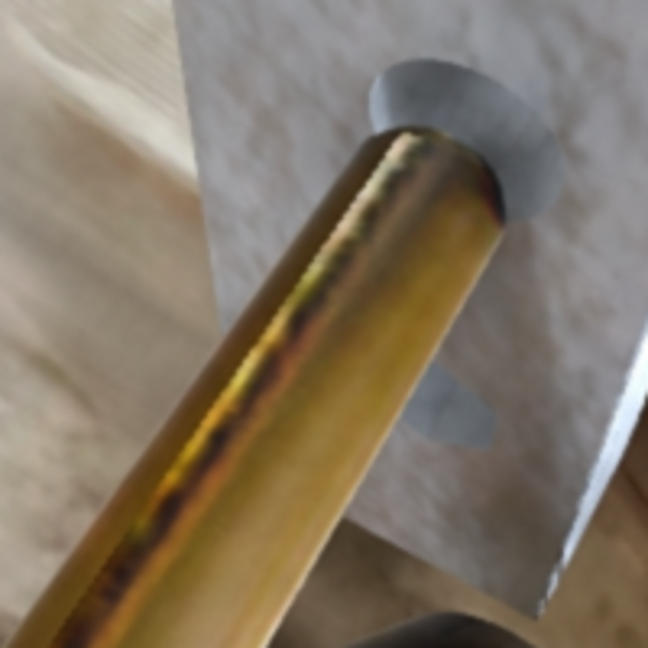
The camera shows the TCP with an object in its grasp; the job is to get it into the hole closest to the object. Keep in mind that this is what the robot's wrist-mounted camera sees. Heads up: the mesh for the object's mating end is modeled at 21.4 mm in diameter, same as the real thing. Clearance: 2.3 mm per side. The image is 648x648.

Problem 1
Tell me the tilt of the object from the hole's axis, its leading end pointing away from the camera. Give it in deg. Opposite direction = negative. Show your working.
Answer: If it were straight, the object would be seen about 55° from end-on
It's seen about 55° from end-on
Its back end leans 55 - 55 = 0°
Answer: 0
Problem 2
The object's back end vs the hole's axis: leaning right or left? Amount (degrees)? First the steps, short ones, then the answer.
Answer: Leading end at (440, 176)
50 mm back along its center line: (223, 498)
If it were straight, that would be at (224, 497)
The difference has a component of 0.4 px left
At about 9.4 px/mm, that's 0.4 / 9.4 = 0.0 mm
Its back end leans asin(0.0 / 50) = 0° that way
Answer: 0°
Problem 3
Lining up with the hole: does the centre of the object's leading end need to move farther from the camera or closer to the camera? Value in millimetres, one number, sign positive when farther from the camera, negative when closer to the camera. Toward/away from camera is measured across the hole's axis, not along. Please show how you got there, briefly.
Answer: Leading end at (440, 176), hole at (463, 143)
Gap along the axis ≈ 2.3 mm
Pushed straight in, it lands at (448, 164)
Its miss has a component of 25.4 px farther from the camera
Scale that way ≈ 4.93 px/mm
Offset = 25.4 / 4.93 = 5.2 mm
Answer: -5.2
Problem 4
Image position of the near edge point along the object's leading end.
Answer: (466, 137)
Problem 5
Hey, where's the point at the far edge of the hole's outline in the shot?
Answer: (428, 194)
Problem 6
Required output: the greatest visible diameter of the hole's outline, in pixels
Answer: 217
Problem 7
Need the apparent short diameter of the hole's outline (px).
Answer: 131
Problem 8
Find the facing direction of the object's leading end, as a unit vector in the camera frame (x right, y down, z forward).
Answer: [0.53, -0.72, 0.44]
